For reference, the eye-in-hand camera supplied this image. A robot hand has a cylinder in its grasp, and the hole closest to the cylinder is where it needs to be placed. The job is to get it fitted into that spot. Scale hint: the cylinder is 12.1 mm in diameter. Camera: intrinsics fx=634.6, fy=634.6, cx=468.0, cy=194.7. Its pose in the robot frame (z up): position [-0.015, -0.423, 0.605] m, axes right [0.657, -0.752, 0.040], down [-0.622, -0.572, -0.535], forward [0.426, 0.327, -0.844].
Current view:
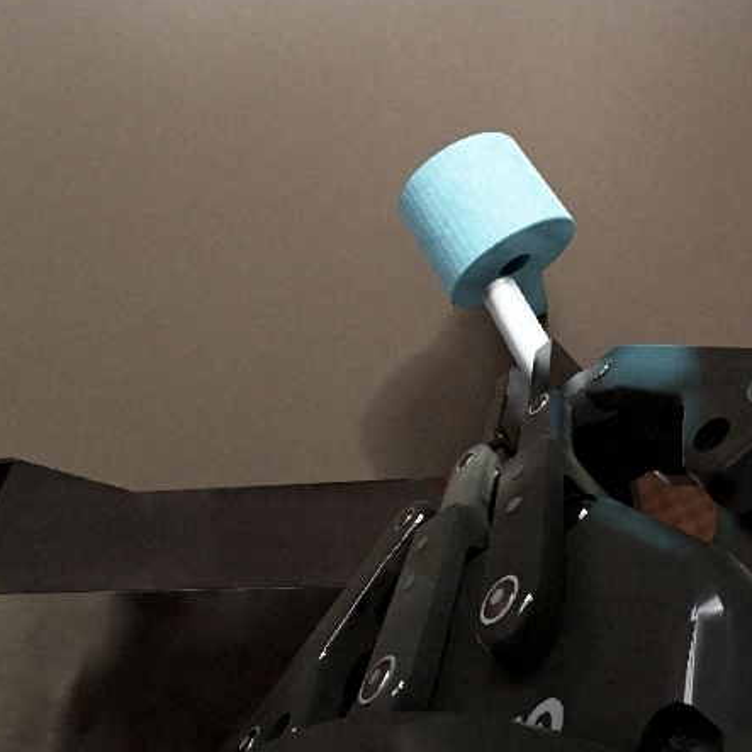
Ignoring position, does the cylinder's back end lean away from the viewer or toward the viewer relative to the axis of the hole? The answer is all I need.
toward
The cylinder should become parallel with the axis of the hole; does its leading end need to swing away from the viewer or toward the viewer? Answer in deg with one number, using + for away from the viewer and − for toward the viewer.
-11
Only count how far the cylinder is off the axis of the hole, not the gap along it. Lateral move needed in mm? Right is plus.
9.3 mm
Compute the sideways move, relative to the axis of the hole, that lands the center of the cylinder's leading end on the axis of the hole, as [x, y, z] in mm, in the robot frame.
[10.7, -3.7, -4.7]
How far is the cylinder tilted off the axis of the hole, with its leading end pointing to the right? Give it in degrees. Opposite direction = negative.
3
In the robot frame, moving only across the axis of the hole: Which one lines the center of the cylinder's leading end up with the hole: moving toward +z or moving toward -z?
-z
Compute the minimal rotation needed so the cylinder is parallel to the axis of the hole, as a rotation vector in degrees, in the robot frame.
[10, -3, 6]
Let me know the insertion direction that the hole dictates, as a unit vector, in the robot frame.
[0.33, 0.95, 0.00]
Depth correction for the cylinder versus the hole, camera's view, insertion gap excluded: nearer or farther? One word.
farther
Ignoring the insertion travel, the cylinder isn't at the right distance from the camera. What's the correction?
Move it farther from the camera.
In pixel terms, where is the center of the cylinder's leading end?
x=497, y=288
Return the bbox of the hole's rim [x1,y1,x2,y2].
[499, 253, 530, 276]
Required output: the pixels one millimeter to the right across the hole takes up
2.9
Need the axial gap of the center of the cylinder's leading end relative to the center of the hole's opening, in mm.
6.4 mm
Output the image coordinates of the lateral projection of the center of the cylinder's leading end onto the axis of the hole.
x=524, y=279
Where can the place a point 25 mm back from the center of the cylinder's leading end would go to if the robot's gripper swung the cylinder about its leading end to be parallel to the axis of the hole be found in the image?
x=538, y=352
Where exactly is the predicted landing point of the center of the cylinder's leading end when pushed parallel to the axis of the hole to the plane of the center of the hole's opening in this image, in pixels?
x=488, y=273
